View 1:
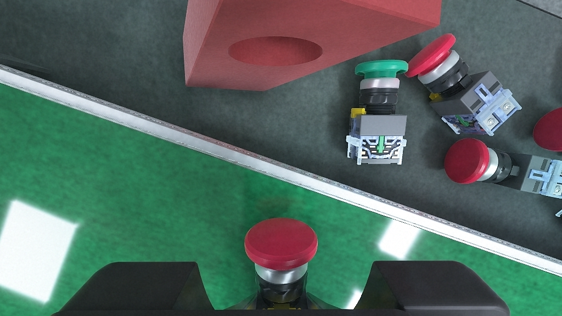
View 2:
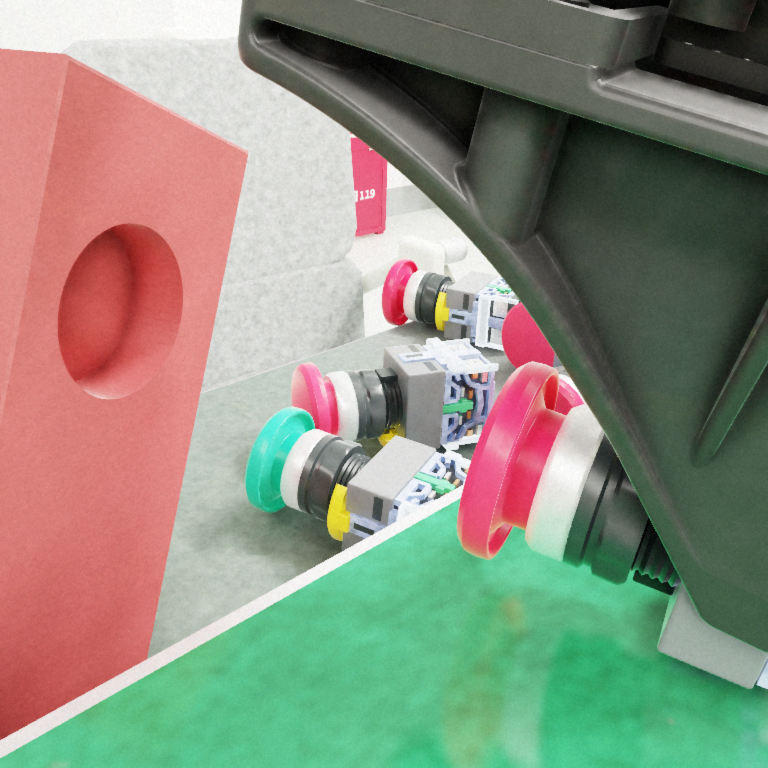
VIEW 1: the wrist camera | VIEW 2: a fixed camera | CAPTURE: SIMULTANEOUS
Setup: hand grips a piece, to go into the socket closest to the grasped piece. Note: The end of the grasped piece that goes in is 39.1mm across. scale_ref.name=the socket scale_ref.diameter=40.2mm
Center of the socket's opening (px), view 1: (275, 54)
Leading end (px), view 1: (280, 231)
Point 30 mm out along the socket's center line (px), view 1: (275, 124)
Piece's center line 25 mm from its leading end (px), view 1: (281, 271)
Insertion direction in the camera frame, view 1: [0.00, -0.99, -0.14]
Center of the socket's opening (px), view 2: (126, 312)
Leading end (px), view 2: (486, 450)
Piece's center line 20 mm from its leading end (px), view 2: (585, 487)
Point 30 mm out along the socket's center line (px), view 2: (235, 338)
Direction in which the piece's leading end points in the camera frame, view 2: [-0.89, -0.31, 0.33]
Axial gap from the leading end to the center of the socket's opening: 0.0866 m
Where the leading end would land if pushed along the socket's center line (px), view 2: (138, 360)
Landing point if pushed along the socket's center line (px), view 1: (280, 62)
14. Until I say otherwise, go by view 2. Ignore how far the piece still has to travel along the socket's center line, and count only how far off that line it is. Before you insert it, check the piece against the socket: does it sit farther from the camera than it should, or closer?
Farther
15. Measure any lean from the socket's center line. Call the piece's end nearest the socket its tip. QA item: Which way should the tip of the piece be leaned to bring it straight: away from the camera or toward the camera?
The tip should be leaned 4° away from the camera.
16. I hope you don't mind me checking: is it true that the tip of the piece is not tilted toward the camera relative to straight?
No
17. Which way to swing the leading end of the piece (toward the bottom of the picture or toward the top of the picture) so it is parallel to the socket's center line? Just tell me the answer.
Down
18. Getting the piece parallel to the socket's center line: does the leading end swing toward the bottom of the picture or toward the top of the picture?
Down
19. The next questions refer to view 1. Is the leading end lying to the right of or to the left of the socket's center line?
Right
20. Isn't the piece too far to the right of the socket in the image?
Yes
